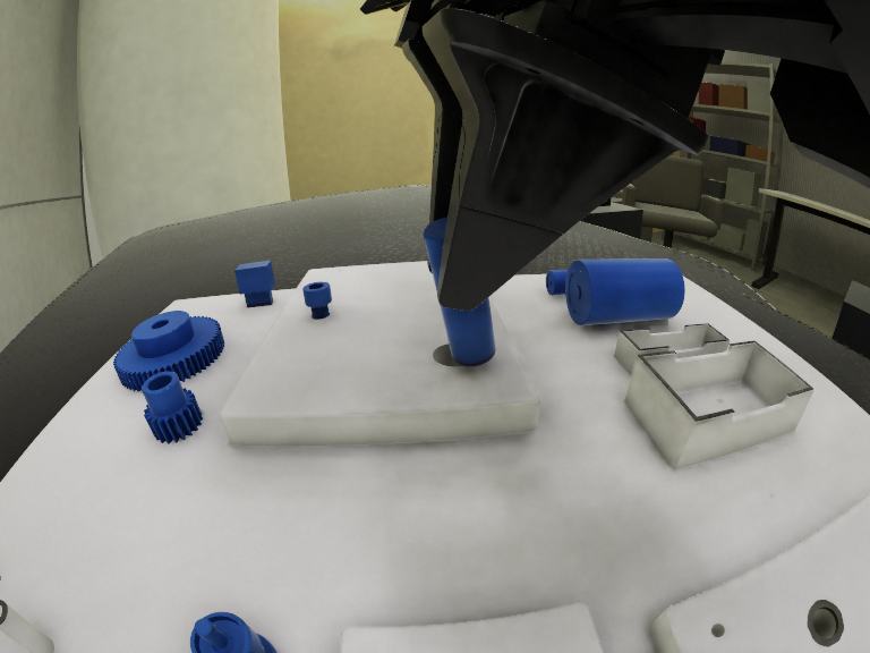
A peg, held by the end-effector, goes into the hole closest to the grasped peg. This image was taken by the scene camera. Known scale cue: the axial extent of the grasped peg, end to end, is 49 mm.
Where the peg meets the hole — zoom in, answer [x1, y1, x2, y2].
[420, 270, 570, 420]
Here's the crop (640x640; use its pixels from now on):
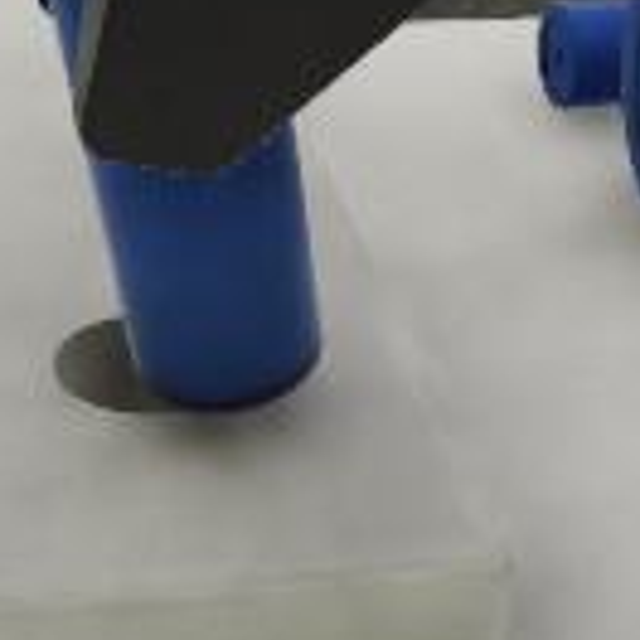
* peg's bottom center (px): [228, 350]
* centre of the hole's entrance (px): [151, 360]
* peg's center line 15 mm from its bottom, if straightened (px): [231, 186]
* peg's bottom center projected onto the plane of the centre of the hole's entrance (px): [228, 385]
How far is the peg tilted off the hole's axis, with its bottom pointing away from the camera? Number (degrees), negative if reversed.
12.2
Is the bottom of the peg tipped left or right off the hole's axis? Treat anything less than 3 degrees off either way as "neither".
right
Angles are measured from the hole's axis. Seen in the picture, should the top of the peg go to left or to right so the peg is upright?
right
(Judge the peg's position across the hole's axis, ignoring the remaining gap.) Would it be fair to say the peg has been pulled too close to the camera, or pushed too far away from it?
pulled
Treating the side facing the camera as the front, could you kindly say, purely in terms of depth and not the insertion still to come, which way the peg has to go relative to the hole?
Toward the back
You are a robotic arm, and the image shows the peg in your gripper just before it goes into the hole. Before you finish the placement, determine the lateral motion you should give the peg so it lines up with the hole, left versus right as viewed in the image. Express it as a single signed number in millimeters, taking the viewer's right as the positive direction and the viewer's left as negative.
-6.6 mm
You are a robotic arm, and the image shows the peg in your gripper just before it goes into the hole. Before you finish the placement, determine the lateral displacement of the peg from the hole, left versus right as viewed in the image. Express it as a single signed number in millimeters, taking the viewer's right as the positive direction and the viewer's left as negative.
+6.6 mm
